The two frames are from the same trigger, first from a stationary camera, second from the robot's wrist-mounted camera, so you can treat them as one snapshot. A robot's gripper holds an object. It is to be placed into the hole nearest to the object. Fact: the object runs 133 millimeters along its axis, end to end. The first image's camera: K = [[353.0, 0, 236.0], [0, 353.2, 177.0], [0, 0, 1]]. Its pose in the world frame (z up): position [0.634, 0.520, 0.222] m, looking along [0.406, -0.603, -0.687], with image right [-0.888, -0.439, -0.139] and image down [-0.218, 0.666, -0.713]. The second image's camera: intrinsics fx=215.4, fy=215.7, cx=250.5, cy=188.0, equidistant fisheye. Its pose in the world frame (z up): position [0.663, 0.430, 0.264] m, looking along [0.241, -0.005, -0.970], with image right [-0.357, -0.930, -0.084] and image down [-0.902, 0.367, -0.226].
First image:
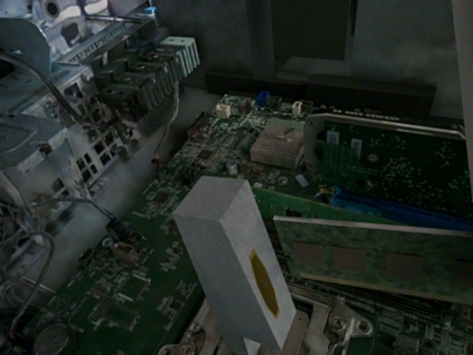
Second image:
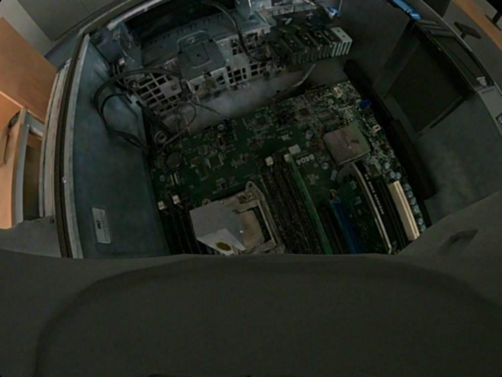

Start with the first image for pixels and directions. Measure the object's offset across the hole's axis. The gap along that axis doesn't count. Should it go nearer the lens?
No

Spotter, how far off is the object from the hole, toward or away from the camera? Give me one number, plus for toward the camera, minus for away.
+5.3 mm

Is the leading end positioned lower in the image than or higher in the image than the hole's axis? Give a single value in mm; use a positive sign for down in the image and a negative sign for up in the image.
-14.9

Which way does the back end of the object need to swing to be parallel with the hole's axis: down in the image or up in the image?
down

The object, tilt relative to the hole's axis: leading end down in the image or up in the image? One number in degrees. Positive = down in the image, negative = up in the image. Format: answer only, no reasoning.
4

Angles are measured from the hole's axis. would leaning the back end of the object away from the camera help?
no

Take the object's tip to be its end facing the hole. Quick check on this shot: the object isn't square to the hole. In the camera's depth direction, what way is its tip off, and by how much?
Toward the camera, 4°
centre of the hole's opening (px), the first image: x=265, y=287
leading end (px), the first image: x=283, y=247
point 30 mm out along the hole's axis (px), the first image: x=348, y=309
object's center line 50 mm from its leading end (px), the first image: x=446, y=268
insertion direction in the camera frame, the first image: [-0.84, -0.07, 0.53]
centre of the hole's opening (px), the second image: x=224, y=247
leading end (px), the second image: x=235, y=247
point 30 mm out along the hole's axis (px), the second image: x=237, y=284
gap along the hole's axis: 6.2 mm
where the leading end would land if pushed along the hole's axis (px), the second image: x=233, y=239
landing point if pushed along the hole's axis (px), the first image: x=268, y=244
